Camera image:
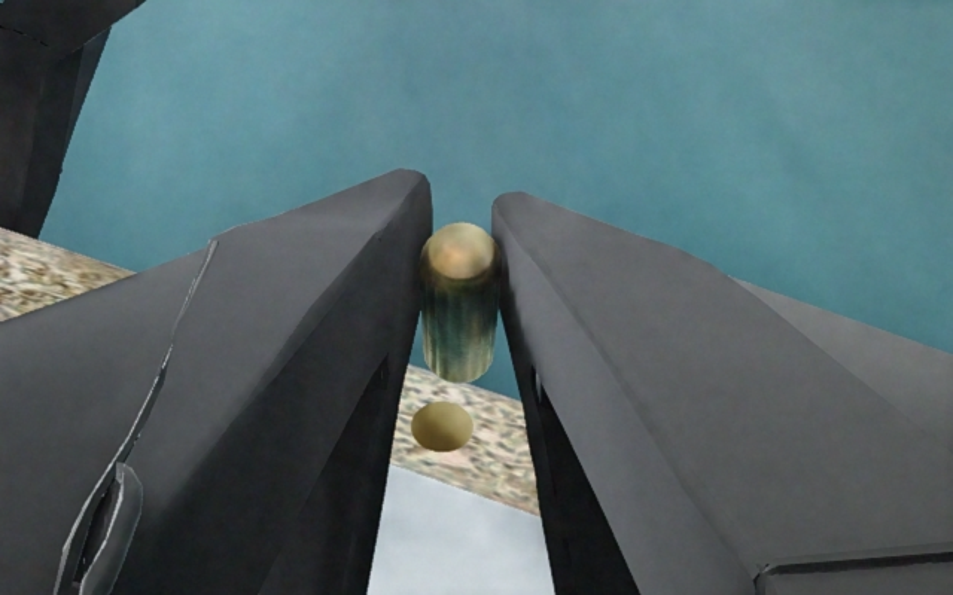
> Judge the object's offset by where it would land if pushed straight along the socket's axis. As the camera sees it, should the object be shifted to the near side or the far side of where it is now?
the far side

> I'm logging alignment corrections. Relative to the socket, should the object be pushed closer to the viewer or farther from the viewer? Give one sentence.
It should be pushed farther from the viewer.

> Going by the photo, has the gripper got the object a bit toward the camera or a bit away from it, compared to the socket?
A bit toward the camera, 4.9 mm.

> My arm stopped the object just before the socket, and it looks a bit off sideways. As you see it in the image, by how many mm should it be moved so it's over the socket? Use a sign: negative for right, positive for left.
+1.8 mm

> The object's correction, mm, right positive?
-1.8 mm

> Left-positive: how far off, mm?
-1.8 mm

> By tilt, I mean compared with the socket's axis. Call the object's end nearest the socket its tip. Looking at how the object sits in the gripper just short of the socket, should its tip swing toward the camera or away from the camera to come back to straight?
Its tip should swing 16° toward the camera.
